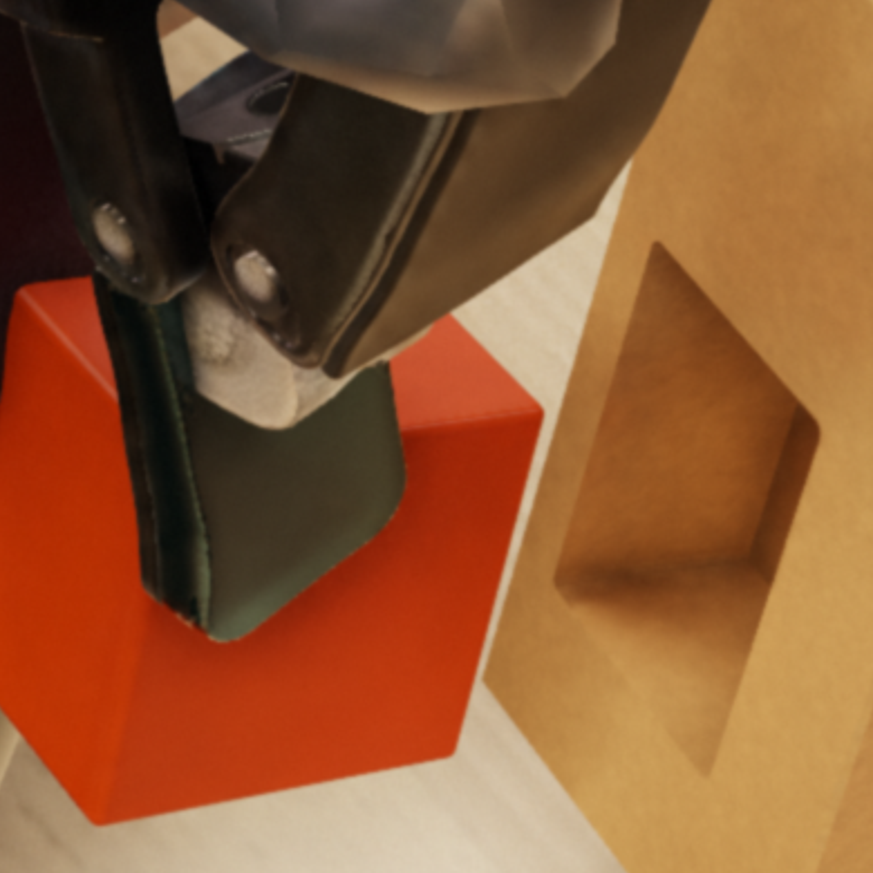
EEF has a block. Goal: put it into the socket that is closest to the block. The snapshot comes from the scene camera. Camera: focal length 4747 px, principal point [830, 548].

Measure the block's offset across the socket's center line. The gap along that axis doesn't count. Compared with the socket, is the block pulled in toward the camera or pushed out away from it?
Pushed out
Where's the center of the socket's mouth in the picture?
[681, 510]
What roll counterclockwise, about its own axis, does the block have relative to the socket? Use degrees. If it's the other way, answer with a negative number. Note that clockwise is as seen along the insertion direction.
1.9
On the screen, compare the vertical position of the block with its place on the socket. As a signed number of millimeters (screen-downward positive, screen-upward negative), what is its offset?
-3.5 mm
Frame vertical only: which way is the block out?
Toward the top
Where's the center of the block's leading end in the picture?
[421, 499]
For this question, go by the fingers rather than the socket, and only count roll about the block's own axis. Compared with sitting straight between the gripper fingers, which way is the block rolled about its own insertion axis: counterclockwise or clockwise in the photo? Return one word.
clockwise
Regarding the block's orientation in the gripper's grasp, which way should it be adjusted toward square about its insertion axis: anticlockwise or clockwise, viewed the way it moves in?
Anticlockwise
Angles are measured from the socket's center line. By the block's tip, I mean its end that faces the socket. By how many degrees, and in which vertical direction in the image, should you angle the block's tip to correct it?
2.2° down
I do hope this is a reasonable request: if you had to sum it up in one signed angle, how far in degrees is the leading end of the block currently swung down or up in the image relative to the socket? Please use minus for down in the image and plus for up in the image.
+2.2°
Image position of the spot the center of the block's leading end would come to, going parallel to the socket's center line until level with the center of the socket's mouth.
[635, 475]
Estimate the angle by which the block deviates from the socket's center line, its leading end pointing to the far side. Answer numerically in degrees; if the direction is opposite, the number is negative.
3.0
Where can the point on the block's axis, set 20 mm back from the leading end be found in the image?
[221, 531]
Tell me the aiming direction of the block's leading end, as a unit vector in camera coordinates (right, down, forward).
[0.78, -0.14, 0.60]
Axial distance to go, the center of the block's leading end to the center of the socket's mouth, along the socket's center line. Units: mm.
22.0 mm
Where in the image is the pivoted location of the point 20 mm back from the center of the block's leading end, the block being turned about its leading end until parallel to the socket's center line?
[214, 523]
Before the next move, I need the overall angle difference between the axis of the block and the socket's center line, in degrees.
3.7°
